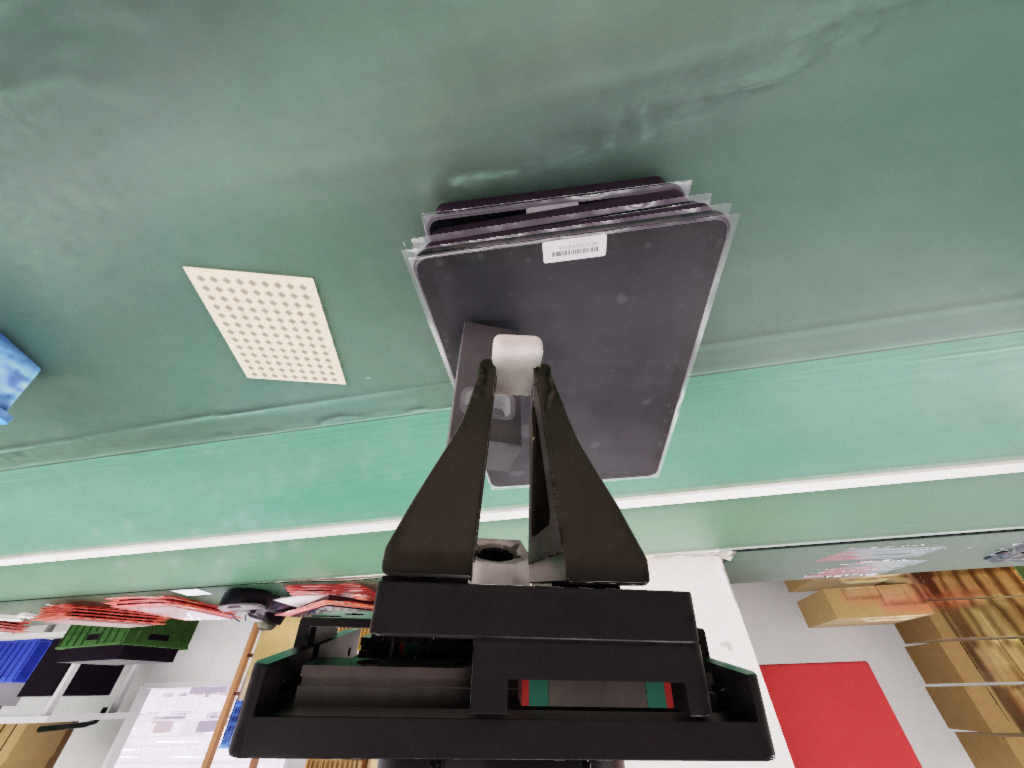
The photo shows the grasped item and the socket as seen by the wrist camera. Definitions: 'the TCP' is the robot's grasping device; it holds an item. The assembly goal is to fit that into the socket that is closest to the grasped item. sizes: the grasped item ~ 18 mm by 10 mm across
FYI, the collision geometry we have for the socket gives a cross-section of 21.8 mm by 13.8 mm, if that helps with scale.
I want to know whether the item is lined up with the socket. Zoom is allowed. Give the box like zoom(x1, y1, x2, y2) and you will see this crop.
zoom(430, 310, 620, 500)
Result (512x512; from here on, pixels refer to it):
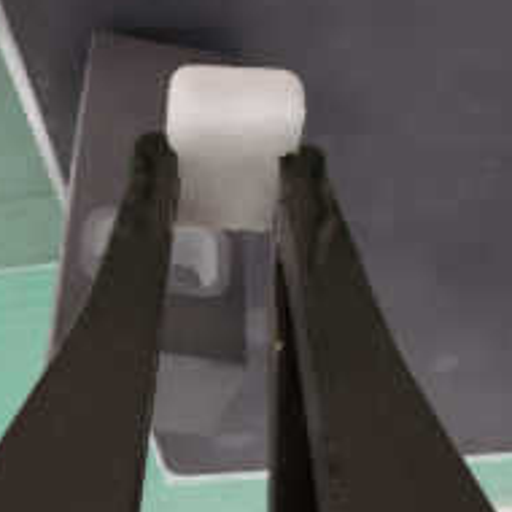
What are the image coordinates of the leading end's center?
(220, 211)
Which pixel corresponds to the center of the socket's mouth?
(156, 251)
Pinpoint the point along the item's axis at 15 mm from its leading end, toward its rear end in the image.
(230, 141)
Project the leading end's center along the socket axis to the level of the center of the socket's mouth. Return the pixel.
(183, 311)
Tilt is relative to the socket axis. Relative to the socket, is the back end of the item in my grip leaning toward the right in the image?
No
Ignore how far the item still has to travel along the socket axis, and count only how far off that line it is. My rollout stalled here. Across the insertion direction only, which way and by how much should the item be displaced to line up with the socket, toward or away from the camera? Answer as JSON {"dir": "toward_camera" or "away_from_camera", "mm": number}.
{"dir": "away_from_camera", "mm": 10.7}
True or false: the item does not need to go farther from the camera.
False
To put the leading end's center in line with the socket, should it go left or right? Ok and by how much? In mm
7.8 mm left
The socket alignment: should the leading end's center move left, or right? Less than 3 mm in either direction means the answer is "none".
left
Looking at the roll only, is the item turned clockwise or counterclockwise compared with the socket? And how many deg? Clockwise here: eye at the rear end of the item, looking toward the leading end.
2.1° counterclockwise
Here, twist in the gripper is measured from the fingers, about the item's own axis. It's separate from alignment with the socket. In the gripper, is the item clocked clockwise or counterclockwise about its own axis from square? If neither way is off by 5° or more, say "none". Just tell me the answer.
none
